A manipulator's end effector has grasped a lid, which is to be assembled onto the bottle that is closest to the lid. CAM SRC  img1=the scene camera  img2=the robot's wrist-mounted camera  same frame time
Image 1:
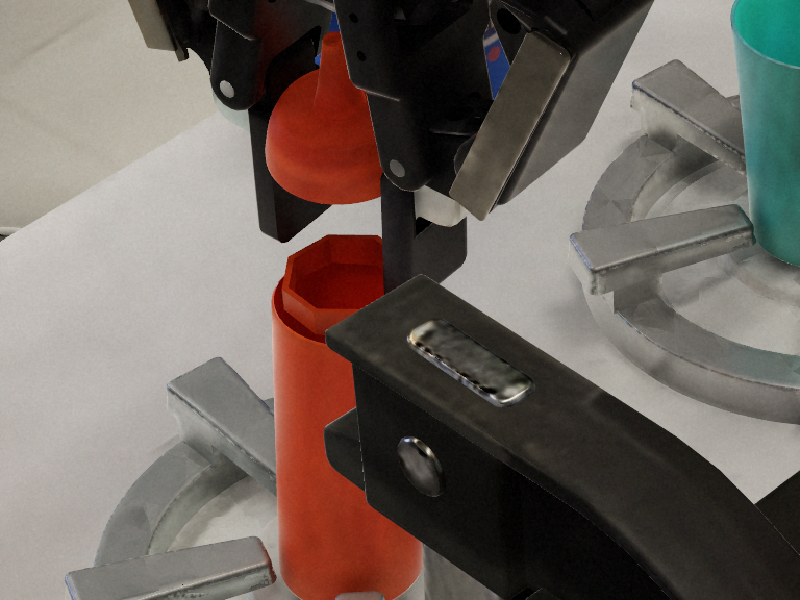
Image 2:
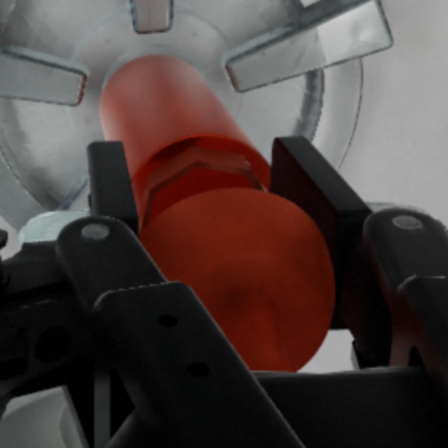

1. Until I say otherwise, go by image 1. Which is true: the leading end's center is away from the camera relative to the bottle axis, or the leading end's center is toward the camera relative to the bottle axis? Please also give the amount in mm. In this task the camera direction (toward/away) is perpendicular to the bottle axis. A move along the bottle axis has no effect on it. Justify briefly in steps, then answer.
Image 1: leading end at (346, 149), bottle at (346, 273)
Image 2: leading end at (225, 275), bottle at (209, 224)
Let g be the gap along the axis, d the offset away from image 1's camera, and s the offset to the right in image 1
s ≈ 2.7 mm
In image 1 it looks 27.0 mm out along the axis: 0.78 g + 0.63 d = 27.0
In image 2 it looks 8.9 mm out along the axis: 0.48 g - 0.79 d - 0.37 s = 8.9
Solving: g = 30.0 mm, d = 5.7 mm
Answer: away, 5.7 mm
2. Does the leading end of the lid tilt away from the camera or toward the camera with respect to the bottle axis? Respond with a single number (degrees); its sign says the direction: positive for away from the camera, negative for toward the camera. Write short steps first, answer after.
If it were straight, the lid would be seen about 53° from end-on
It's seen about 47° from end-on
Its rear end leans 53 - 47 = 6° toward the camera, so its leading end points away from the camera
Answer: 6
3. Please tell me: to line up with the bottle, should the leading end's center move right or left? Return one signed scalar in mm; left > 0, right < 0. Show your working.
Leading end at (346, 149), bottle at (346, 273)
Gap along the axis ≈ 30.1 mm
Pushed straight on, it lands at (356, 256)
Its miss has a component of 12.0 px right
Scale that way ≈ 4.48 px/mm
Offset = 12.0 / 4.48 = 2.7 mm
Answer: 2.7
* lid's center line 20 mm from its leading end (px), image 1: (334, 81)
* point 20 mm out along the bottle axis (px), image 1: (339, 203)
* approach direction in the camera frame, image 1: [0.07, 0.77, 0.64]
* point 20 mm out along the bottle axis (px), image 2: (225, 275)
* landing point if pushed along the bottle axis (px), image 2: (200, 198)
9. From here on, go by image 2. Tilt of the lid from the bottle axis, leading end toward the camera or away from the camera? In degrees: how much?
toward, 7°
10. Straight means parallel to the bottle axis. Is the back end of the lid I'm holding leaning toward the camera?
No.
